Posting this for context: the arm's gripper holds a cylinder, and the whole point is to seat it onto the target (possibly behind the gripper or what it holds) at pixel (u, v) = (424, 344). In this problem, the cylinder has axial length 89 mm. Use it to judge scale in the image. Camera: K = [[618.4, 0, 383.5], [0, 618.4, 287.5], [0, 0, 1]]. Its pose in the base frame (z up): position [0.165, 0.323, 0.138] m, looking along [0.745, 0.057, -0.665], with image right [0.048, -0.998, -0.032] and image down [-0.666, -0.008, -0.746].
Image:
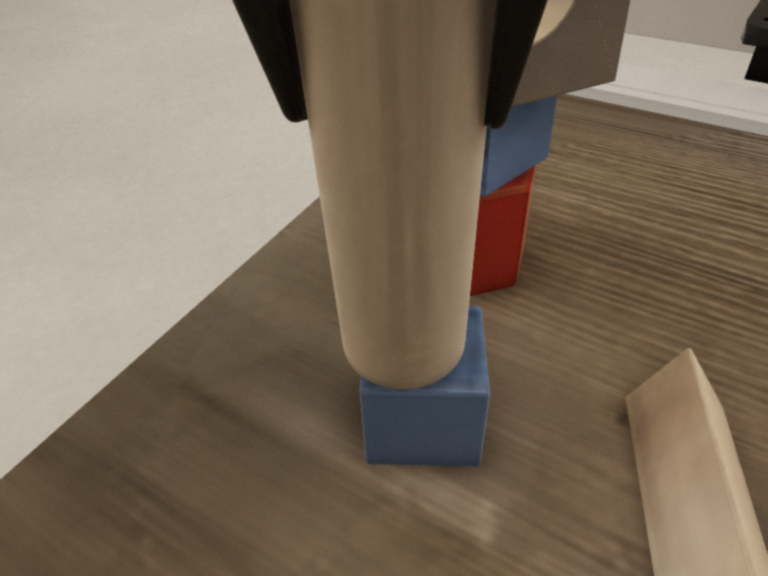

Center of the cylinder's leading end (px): (403, 336)
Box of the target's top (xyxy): [358, 302, 491, 393]
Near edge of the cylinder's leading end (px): (402, 389)
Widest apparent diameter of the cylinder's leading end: 123 px
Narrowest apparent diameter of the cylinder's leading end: 99 px
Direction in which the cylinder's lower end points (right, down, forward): [0.04, 0.65, 0.75]
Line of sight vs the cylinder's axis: 36.4°
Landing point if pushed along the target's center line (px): (403, 342)

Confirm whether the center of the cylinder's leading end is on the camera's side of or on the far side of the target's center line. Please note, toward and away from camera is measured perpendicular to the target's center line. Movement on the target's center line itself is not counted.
Far side

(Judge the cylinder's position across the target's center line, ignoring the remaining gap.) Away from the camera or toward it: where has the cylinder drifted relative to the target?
Away from it

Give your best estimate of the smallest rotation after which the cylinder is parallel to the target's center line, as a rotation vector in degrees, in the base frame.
[0, 7, 0]

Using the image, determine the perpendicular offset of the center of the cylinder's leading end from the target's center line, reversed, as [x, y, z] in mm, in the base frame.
[-0.6, -4.9, 0.0]

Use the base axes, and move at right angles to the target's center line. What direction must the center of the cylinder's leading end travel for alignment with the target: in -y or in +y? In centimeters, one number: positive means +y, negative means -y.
-0.49

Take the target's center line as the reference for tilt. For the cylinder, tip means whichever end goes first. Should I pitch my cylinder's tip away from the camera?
No.

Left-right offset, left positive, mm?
4.9 mm
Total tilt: 7.3°
